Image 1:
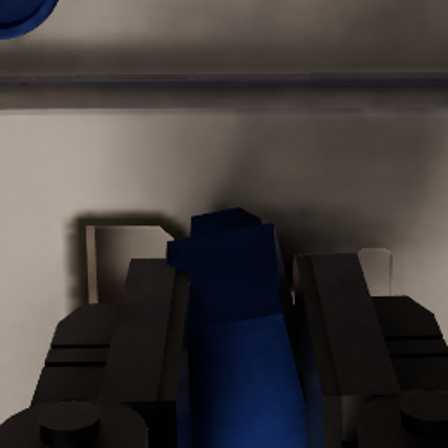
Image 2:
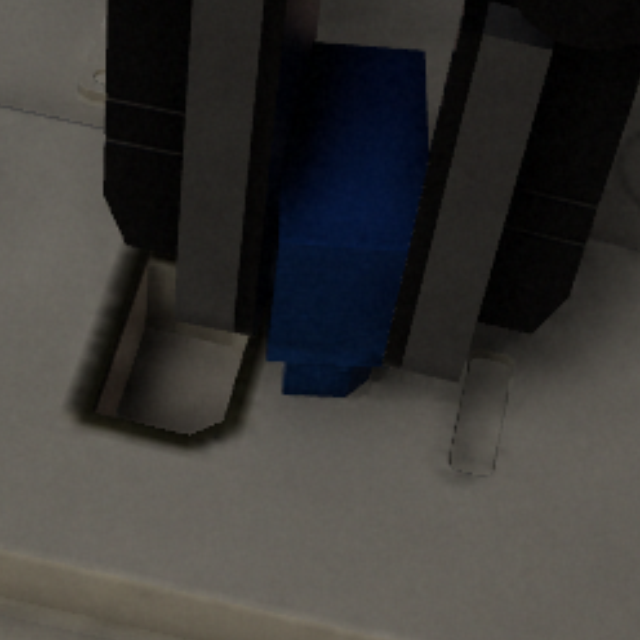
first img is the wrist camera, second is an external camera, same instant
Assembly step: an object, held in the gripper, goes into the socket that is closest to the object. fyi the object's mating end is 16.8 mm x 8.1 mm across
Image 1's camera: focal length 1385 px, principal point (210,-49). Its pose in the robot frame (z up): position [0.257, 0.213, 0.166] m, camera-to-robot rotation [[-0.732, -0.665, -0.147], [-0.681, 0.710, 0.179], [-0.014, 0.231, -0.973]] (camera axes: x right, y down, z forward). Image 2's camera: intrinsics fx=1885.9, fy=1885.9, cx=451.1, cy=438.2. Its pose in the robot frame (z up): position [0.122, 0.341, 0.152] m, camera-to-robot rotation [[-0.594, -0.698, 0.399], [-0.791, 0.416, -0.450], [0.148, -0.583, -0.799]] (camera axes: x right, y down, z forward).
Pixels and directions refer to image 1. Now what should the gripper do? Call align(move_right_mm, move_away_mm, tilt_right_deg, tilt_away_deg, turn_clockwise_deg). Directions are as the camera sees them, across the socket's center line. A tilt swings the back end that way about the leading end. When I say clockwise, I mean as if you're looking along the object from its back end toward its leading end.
align(-12.0, 5.9, -1, -6, 12)
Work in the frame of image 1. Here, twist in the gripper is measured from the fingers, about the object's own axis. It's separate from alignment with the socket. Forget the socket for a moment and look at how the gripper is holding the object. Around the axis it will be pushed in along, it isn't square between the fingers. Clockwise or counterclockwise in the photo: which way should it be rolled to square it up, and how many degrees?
clockwise, 11 degrees
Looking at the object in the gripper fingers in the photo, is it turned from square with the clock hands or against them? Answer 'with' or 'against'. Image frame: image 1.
against
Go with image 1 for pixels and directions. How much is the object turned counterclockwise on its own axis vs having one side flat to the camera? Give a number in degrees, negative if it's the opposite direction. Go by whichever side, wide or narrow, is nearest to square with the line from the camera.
10
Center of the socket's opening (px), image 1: (134,303)
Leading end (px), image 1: (238,270)
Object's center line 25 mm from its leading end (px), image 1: (244,407)
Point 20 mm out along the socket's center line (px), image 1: (122,394)
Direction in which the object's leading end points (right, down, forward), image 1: [0.00, -0.33, 0.94]
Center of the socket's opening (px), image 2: (181,340)
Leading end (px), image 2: (326,320)
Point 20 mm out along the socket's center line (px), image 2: (189,191)
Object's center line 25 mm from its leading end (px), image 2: (353,151)
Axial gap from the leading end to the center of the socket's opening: 1.5 mm
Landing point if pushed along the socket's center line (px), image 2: (324,330)
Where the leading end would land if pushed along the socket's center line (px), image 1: (238,264)
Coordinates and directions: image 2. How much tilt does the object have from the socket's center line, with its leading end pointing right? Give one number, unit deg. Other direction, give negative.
0
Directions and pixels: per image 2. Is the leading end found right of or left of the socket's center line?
Right
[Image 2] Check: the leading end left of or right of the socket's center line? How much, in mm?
Right, 13.0 mm
